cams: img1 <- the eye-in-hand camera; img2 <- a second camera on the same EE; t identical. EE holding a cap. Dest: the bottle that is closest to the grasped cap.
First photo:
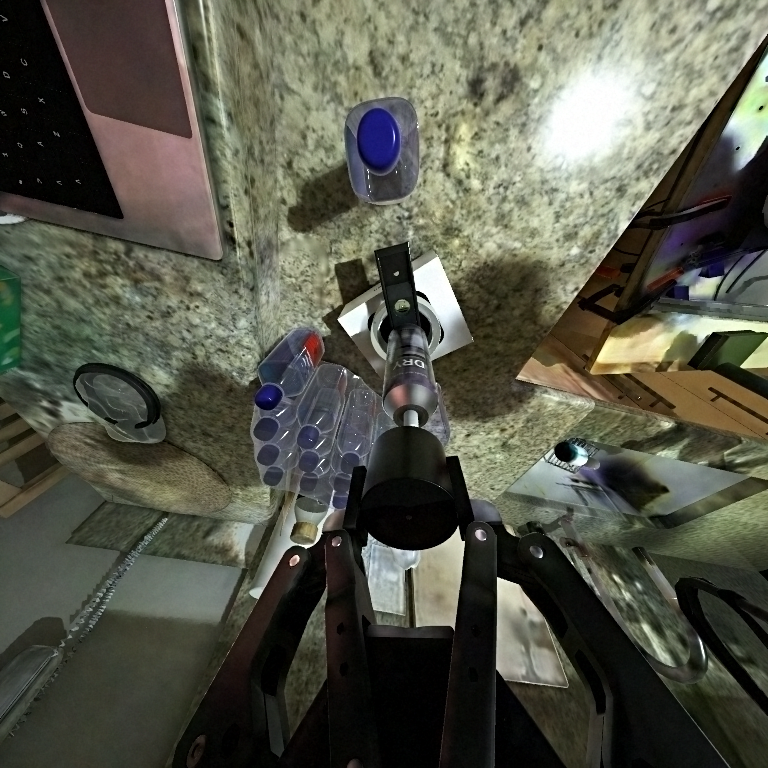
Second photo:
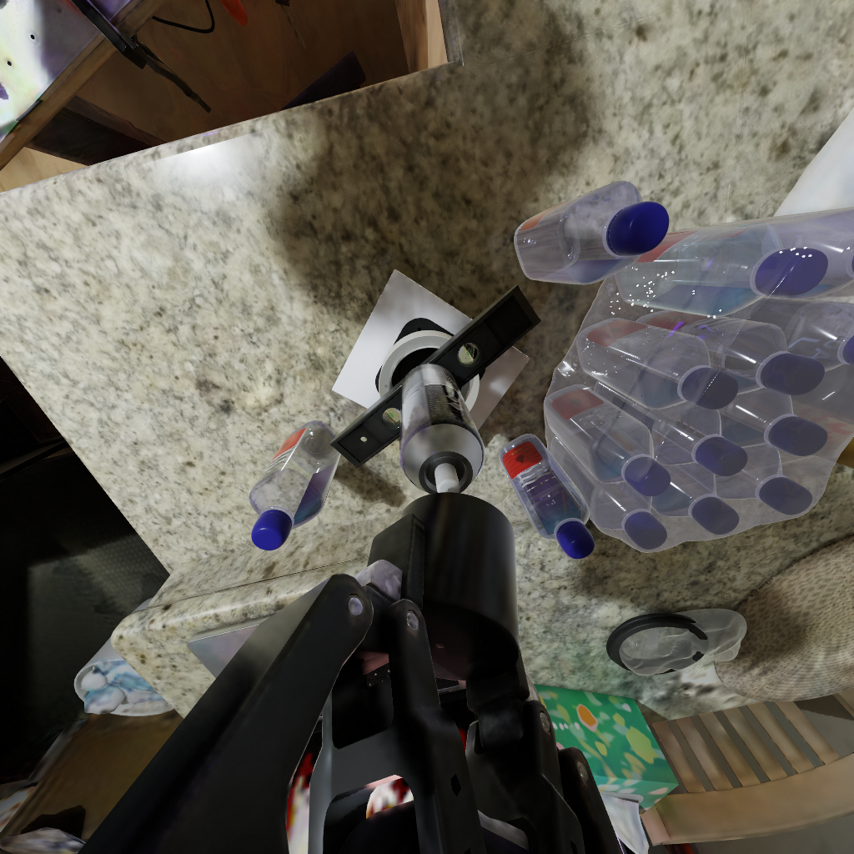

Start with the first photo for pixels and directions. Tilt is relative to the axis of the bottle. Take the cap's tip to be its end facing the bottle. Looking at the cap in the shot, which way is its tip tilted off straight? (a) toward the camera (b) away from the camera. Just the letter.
b
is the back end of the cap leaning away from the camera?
no
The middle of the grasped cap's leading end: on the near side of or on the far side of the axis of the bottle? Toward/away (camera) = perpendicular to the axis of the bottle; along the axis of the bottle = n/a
near side
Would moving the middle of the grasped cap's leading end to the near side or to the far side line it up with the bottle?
far side
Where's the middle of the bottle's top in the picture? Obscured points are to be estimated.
(411, 430)
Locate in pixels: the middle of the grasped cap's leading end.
(407, 457)
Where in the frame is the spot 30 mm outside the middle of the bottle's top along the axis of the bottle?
(413, 462)
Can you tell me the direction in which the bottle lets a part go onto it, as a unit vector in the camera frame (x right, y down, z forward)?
[0.06, -0.60, 0.80]
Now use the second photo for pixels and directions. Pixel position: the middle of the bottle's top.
(448, 490)
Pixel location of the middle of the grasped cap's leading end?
(455, 534)
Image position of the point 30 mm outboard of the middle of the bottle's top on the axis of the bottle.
(456, 530)
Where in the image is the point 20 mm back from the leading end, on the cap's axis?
(449, 574)
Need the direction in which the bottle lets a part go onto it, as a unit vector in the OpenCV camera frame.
[-0.06, -0.42, 0.91]
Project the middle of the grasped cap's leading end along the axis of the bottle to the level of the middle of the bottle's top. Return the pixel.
(448, 497)
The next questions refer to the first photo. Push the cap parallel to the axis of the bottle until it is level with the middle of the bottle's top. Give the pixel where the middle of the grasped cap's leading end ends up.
(406, 427)
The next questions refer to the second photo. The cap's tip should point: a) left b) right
a
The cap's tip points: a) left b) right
b
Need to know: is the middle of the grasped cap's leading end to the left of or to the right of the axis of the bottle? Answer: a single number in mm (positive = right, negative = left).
-1
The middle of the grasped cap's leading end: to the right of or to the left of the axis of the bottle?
left
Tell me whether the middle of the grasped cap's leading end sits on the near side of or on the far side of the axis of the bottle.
far side
